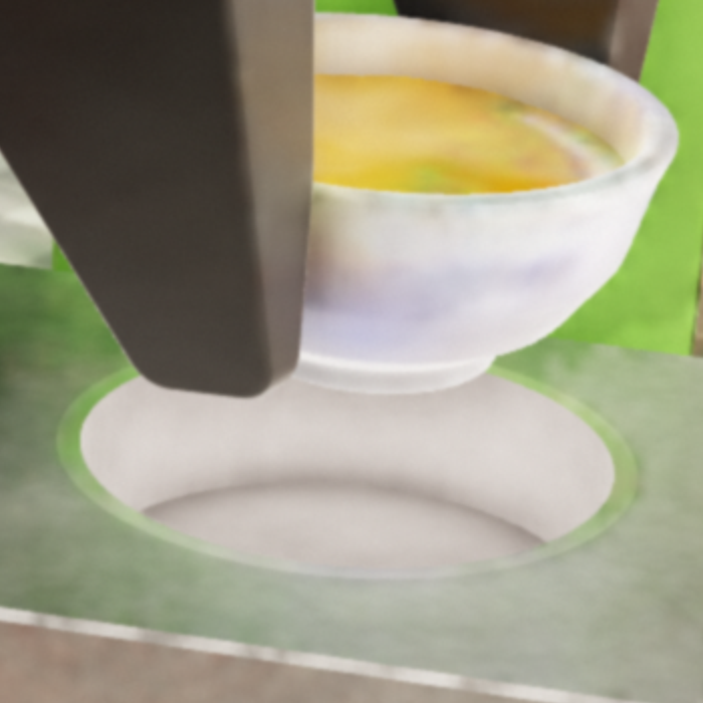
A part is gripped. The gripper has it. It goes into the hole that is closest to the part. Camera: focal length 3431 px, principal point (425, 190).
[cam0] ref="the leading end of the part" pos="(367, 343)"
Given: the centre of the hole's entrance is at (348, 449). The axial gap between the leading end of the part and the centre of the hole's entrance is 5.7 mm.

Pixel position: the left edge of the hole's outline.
(81, 429)
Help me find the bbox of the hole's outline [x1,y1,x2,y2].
[80, 347, 613, 567]
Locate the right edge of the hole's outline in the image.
(614, 469)
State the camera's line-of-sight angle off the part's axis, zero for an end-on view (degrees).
67 deg
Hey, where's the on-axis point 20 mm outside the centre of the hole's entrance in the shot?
(368, 189)
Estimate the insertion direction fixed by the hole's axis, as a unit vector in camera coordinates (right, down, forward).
[-0.08, 0.94, 0.33]
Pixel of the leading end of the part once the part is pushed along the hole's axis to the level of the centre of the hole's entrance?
(361, 414)
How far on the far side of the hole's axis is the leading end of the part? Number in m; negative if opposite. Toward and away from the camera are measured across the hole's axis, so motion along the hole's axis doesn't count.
0.0065
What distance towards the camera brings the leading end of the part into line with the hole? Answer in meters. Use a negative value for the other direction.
0.0065
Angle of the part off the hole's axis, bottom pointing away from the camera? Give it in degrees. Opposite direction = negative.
0
